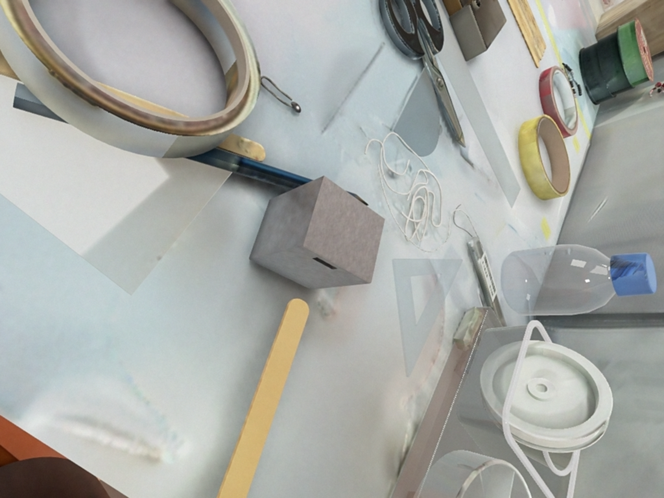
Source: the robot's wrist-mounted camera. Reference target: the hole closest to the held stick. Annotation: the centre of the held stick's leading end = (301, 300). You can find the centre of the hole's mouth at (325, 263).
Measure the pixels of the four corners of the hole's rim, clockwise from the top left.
(311, 258), (317, 257), (337, 268), (332, 269)

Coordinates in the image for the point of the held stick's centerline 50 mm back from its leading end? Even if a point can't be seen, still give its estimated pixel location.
(253, 434)

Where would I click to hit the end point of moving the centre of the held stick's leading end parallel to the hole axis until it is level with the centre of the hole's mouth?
(311, 265)

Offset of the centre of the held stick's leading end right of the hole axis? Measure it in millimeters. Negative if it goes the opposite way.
-5.1

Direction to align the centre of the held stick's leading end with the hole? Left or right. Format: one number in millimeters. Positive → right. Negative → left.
5.1

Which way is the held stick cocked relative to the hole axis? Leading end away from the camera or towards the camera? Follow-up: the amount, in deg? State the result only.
Away, 2°

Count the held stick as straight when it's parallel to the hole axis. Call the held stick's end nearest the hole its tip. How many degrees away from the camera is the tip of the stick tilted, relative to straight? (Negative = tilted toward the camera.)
2°

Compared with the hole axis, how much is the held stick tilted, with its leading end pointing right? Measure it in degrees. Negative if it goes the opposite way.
4

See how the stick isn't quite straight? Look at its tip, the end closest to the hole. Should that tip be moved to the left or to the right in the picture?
Left

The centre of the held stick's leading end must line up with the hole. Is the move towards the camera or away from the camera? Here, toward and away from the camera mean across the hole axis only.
Towards

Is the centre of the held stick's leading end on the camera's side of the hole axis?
No

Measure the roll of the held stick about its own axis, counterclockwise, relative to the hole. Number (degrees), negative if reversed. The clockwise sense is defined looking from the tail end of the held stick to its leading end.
3

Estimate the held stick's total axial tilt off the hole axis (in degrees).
4°
